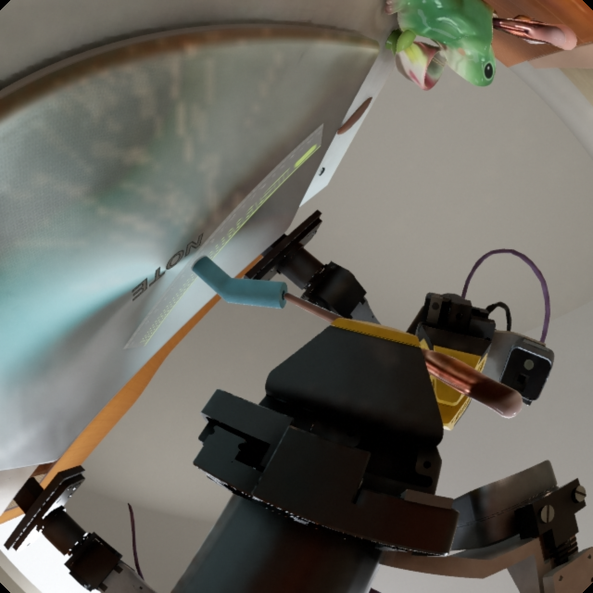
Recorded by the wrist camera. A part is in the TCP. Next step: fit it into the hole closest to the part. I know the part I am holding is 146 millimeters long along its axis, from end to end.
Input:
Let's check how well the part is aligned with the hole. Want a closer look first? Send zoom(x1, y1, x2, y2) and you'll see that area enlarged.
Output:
zoom(260, 240, 360, 340)
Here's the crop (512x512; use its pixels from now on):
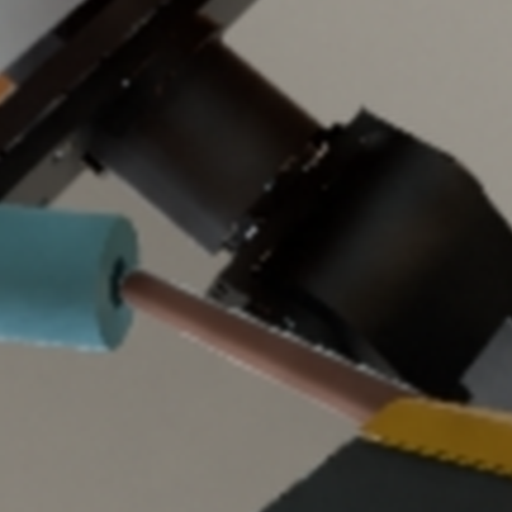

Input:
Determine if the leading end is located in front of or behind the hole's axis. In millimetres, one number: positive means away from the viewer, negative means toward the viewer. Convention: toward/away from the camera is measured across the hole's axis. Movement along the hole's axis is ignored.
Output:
-1.9

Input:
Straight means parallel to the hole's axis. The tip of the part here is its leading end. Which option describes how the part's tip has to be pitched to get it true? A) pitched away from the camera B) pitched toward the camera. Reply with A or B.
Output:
B

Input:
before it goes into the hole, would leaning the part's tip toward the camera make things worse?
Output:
no

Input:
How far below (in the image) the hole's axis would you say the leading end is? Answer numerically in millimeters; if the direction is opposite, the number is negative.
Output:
-0.3

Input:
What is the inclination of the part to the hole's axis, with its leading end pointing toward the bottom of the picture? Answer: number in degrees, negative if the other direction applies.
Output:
-18

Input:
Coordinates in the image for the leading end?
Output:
(124, 281)

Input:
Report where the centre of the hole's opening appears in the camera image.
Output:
(118, 283)

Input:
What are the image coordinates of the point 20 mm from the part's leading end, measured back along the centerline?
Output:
(257, 350)

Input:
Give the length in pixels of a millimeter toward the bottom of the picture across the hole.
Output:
8.3

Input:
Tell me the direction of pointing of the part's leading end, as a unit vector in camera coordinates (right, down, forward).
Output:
[-0.77, -0.39, 0.51]

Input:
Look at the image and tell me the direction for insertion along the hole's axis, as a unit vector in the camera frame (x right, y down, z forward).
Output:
[-0.96, -0.09, 0.27]

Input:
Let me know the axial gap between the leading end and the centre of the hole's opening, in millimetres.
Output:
1.3 mm

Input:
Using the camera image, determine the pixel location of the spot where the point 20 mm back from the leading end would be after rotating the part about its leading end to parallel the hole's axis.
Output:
(287, 296)
